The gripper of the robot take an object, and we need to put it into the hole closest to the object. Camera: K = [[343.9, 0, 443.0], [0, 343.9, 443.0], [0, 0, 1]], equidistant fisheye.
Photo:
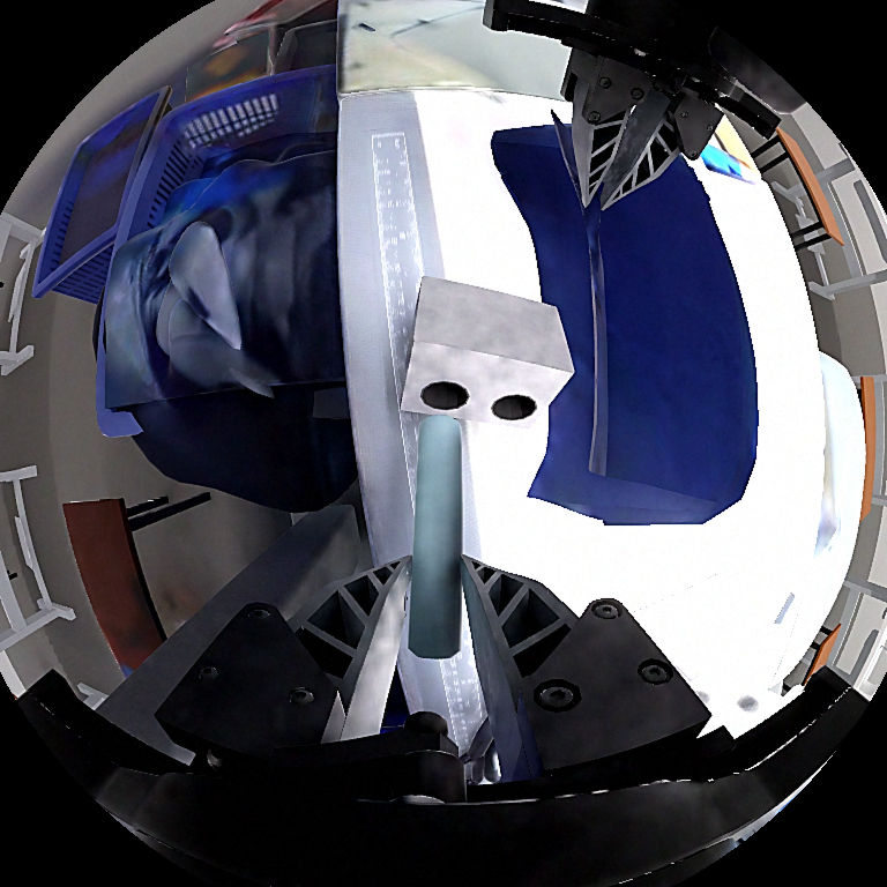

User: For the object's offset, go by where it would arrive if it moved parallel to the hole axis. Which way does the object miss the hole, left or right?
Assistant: left
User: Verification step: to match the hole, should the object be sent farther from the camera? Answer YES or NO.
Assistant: NO
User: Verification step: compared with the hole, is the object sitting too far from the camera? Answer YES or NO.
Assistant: YES
